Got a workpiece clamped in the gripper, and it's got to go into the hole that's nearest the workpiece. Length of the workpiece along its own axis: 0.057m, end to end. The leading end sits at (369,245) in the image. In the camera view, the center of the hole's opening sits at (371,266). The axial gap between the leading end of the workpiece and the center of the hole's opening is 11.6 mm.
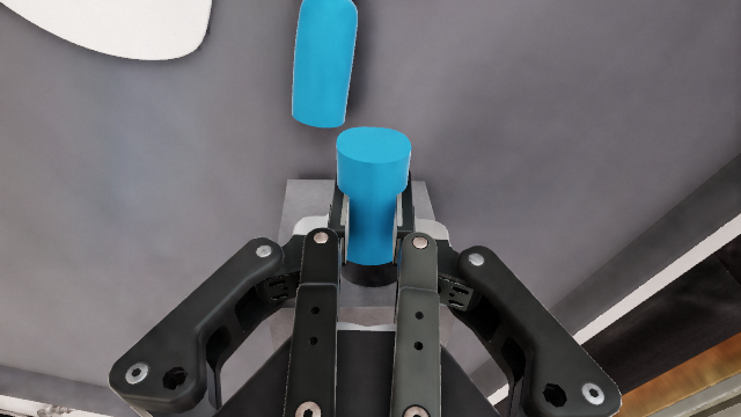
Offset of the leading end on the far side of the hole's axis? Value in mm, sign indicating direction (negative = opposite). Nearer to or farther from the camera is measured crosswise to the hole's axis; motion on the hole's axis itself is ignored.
+3

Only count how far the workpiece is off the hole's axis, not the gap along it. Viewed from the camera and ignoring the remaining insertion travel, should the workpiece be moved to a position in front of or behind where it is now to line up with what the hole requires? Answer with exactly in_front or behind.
in_front

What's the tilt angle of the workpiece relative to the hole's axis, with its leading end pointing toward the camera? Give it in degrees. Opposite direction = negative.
-4
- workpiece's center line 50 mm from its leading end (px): (376,160)
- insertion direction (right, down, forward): [-0.06, 0.76, 0.64]
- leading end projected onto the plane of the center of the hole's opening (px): (367,261)
